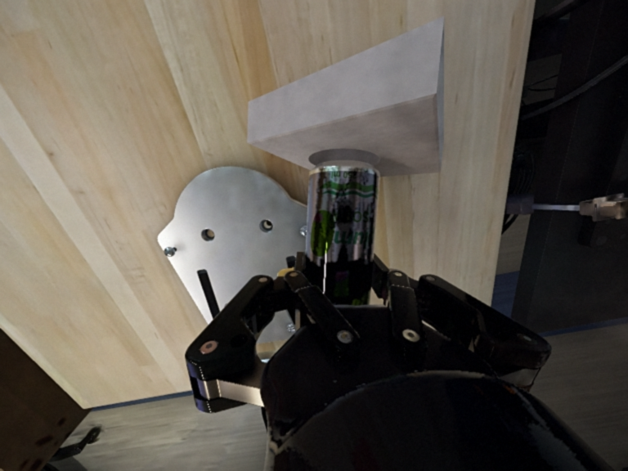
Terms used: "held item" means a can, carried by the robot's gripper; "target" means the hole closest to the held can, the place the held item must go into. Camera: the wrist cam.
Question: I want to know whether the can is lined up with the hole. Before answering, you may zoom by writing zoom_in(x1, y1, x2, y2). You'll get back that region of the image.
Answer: zoom_in(200, 110, 460, 370)
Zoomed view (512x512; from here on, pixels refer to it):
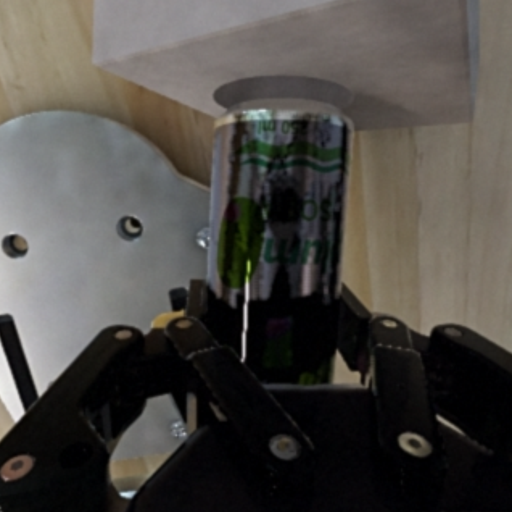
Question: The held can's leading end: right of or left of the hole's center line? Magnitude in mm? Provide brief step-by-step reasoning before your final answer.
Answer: Leading end at (283, 113), hole at (281, 100)
Gap along the axis ≈ 6.3 mm
Pushed straight in, it lands at (284, 97)
Its miss has a component of 2.5 px right
Scale that way ≈ 2.58 px/mm
Offset = 2.5 / 2.58 = 1.0 mm
Answer: right, 1.0 mm
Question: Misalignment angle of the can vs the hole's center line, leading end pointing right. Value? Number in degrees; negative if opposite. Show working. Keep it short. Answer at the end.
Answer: Leading end at (283, 113)
50 mm back along its center line: (275, 243)
If it were straight, that would be at (274, 243)
The difference has a component of 0.8 px right
At about 2.53 px/mm, that's 0.8 / 2.53 = 0.3 mm
Its tail end leans asin(0.3 / 50) = 0° that way
Answer: 0
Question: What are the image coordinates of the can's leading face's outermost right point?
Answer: (344, 114)
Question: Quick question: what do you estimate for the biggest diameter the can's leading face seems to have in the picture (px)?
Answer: 122 px
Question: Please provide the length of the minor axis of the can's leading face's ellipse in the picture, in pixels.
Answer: 30 px
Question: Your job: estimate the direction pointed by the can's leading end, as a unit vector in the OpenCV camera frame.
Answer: [0.05, -0.99, -0.10]
